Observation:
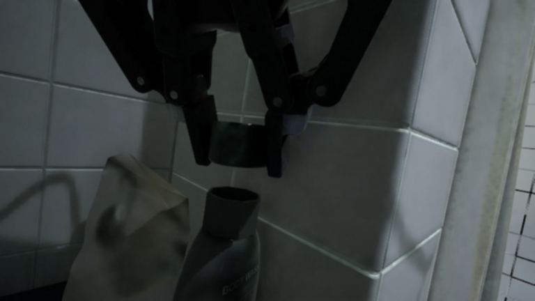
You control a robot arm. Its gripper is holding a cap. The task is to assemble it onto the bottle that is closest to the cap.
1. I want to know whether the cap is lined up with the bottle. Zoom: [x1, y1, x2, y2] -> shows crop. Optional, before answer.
[190, 120, 310, 240]
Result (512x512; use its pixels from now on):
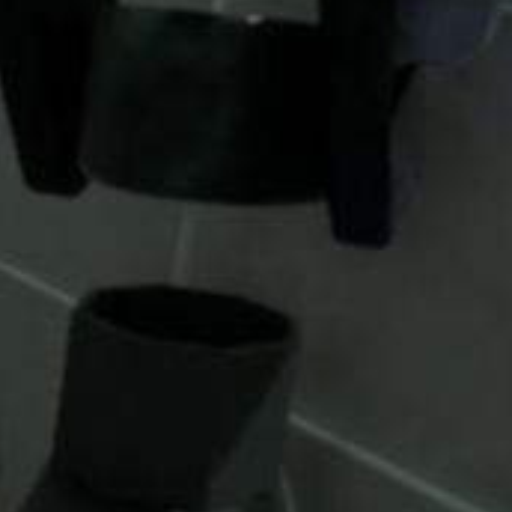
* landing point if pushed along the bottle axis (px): (195, 306)
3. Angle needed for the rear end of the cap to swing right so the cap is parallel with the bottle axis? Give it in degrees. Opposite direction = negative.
3
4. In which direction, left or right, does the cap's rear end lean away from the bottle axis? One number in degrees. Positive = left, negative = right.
3
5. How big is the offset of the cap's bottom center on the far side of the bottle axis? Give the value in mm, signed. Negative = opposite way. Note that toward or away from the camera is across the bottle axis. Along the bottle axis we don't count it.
4.0
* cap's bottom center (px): (213, 187)
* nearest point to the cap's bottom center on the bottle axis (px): (208, 190)
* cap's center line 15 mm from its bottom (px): (223, 77)
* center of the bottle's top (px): (190, 313)
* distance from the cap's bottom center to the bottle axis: 4.1 mm
